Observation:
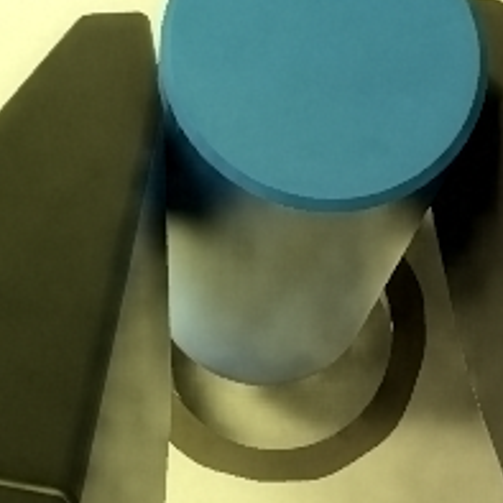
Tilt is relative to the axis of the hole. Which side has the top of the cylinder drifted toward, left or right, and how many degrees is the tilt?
Right, 8.2°
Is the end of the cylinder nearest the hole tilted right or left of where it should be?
left
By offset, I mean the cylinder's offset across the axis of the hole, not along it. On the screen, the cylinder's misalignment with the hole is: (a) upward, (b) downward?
(a) upward
